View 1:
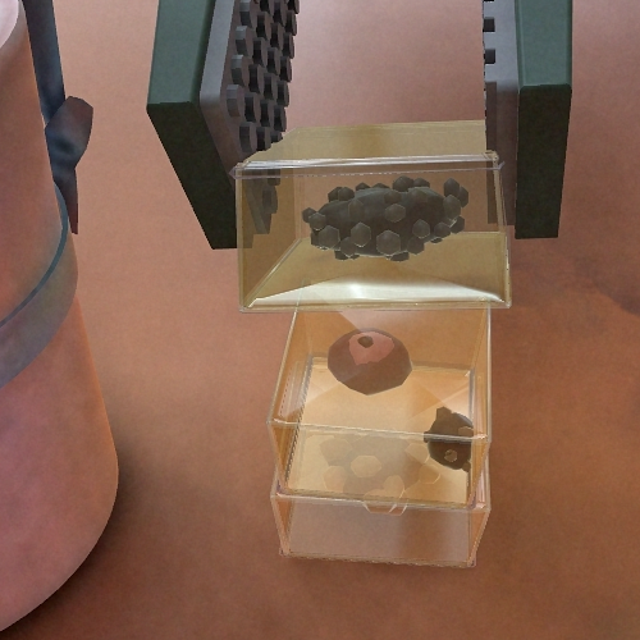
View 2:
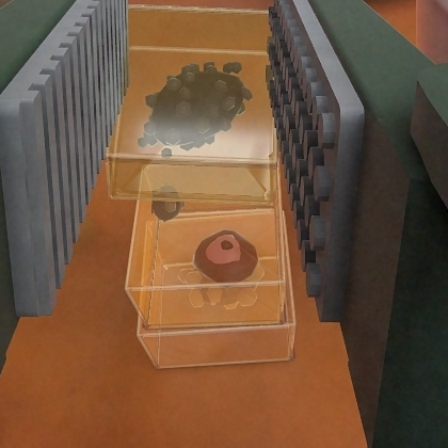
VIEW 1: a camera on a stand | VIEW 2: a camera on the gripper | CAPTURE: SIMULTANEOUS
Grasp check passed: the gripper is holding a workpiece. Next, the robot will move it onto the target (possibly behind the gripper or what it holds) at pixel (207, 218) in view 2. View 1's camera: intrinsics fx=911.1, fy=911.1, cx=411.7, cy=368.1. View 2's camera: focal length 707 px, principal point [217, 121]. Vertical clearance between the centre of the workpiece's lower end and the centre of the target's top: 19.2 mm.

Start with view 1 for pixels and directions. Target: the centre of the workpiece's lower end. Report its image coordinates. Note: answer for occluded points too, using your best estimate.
[389, 271]

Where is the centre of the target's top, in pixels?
[388, 352]

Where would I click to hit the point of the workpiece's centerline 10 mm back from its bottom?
[384, 189]

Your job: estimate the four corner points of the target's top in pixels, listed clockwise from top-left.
[300, 276], [492, 292], [493, 444], [263, 424]

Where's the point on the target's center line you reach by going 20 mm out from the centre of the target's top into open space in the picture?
[394, 234]

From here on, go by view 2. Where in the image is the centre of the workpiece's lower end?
[196, 122]

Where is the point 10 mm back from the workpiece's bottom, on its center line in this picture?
[195, 96]

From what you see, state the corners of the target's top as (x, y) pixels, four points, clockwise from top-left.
[140, 163], [279, 155], [287, 283], [122, 290]

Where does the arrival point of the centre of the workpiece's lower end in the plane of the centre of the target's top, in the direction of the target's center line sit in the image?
[208, 192]

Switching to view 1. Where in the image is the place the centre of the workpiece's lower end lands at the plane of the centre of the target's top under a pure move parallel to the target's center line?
[383, 385]

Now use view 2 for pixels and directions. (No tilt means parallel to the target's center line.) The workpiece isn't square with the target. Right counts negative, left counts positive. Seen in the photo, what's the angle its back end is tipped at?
-3.8°

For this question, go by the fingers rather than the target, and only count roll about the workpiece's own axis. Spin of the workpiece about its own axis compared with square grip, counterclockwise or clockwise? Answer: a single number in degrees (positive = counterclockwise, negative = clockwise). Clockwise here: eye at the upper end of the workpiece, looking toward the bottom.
-1.4

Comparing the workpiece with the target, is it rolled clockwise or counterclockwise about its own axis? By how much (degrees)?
1.8° clockwise

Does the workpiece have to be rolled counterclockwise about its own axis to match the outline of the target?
Yes

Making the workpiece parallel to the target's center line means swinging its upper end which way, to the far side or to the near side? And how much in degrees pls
21.2° to the far side

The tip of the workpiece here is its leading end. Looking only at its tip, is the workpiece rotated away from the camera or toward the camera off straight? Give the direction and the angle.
Away from the camera, 21.2°

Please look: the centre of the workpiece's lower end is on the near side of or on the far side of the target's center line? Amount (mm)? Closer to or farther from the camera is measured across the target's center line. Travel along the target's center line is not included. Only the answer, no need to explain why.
6.7 mm to the far side

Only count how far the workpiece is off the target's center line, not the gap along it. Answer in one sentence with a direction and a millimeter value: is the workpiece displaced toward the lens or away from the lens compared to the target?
It is displaced 6.7 mm away from the lens.

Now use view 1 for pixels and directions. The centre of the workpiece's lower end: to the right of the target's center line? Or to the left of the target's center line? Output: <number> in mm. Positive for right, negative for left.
-0.4

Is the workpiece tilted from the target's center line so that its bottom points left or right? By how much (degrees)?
6.2° right

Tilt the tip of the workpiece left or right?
Left
